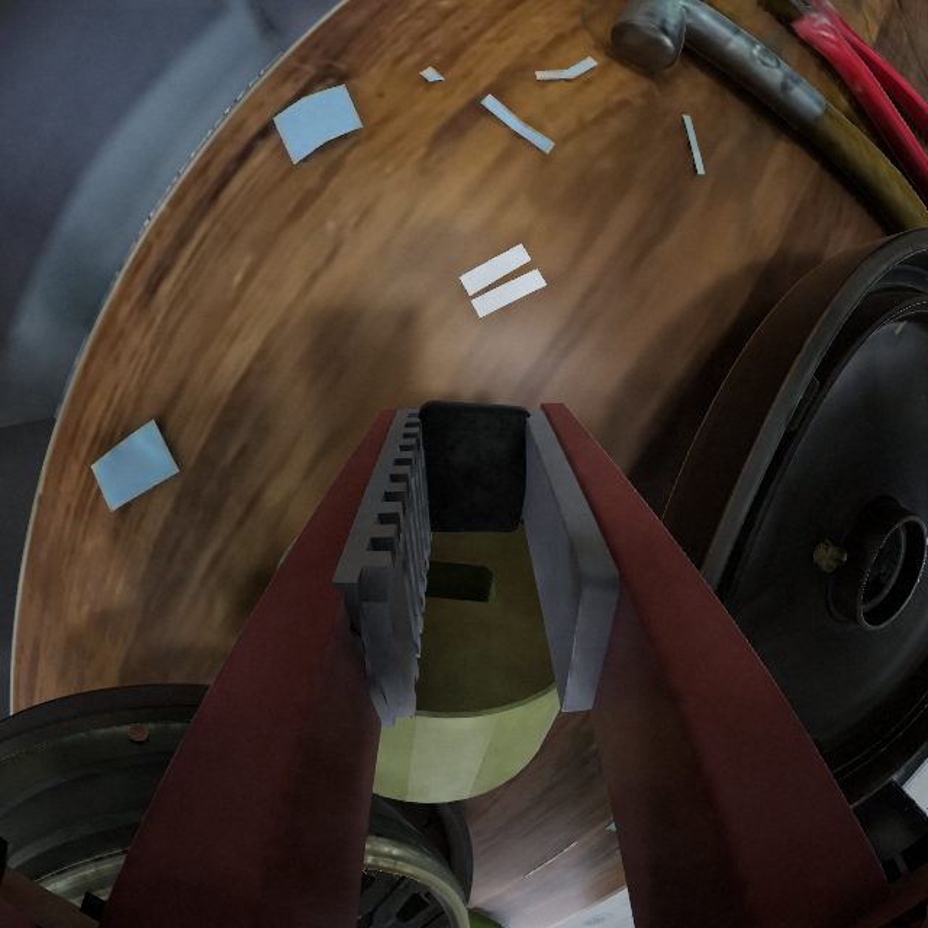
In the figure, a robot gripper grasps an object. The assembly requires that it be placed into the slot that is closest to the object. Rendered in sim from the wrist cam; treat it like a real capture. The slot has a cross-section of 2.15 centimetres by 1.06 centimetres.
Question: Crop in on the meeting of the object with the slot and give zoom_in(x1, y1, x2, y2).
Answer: zoom_in(310, 270, 720, 680)
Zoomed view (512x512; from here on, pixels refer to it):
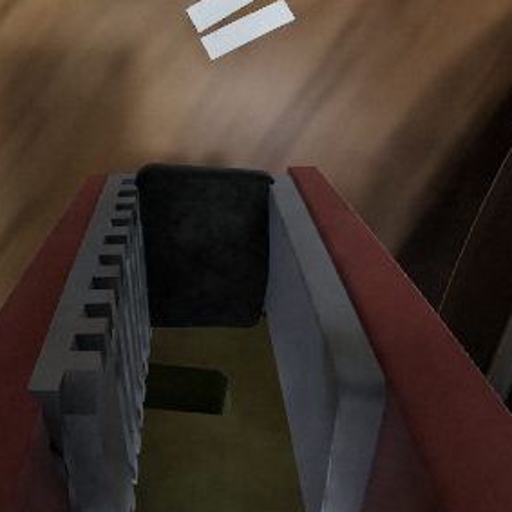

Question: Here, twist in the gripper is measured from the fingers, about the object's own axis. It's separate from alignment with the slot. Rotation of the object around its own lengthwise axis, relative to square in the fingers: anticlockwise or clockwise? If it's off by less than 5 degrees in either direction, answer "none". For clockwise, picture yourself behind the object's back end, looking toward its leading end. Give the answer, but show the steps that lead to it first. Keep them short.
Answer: Across its leading end, its midline runs from (141, 322) to (259, 326)
Square in the fingers, that would run from (141, 322) to (259, 326)
So it's rolled about 0°
Final answer: none

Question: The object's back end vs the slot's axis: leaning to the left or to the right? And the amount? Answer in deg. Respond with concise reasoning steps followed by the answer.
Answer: Leading end at (200, 324)
20 mm back along its center line: (209, 180)
If it were straight, that would be at (225, 182)
The difference has a component of 16.8 px to the left
At about 8.56 px/mm, that's 16.8 / 8.56 = 2.0 mm
Its back end leans asin(2.0 / 20) = 6° that way, so its leading end points to the right
Final answer: left, 6 degrees

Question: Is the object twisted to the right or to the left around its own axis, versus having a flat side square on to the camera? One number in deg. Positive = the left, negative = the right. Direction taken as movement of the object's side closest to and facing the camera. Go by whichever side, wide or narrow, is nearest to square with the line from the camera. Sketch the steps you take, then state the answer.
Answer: Across its leading end, its midline runs from (141, 322) to (259, 326)
Square to the camera, that would run from (141, 320) to (259, 327)
So it's rolled about 3° to the right
Final answer: -3

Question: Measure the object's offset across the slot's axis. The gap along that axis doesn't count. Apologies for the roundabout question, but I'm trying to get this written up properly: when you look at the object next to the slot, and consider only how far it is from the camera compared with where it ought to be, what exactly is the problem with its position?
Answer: It's too close to the camera

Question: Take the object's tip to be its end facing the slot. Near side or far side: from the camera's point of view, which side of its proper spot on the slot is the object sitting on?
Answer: Near side

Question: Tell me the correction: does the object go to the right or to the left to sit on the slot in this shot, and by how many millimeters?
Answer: To the left, 4.4 millimeters

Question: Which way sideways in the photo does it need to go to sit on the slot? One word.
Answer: left

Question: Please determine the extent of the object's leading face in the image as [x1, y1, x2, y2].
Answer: [141, 313, 259, 335]

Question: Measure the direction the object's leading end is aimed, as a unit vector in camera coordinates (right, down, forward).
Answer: [-0.04, 0.90, 0.43]

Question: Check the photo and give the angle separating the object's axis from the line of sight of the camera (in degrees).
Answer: 57 degrees

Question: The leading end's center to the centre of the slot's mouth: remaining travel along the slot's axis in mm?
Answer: 13.8 mm

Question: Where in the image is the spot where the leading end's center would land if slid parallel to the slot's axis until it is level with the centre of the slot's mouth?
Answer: (186, 402)
